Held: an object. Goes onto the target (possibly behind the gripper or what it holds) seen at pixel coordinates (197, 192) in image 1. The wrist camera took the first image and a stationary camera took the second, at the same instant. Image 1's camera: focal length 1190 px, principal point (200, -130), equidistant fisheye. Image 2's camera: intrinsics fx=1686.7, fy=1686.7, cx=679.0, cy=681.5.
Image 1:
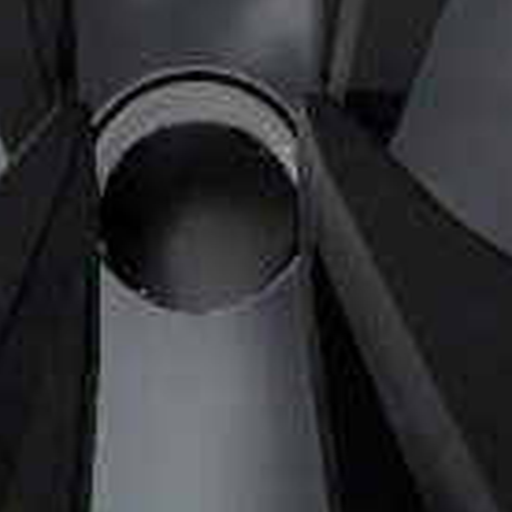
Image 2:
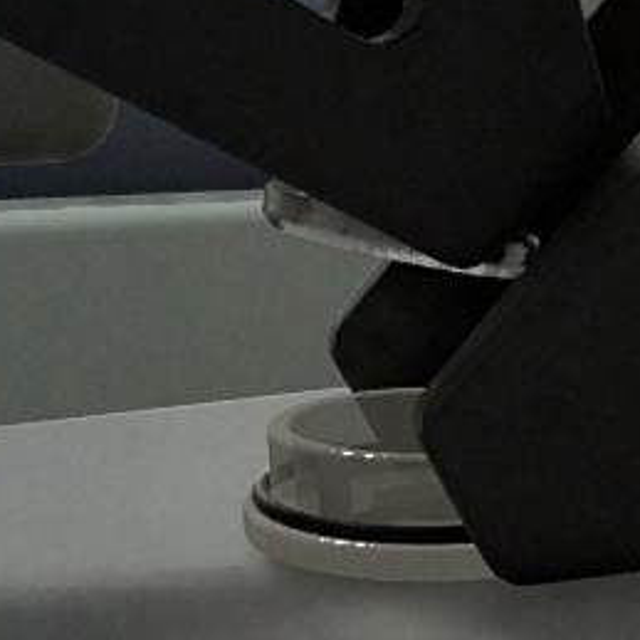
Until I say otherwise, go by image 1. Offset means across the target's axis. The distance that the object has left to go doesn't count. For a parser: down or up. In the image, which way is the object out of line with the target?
down

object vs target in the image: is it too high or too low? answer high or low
low

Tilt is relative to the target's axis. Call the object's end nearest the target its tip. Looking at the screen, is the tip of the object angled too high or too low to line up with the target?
Too low
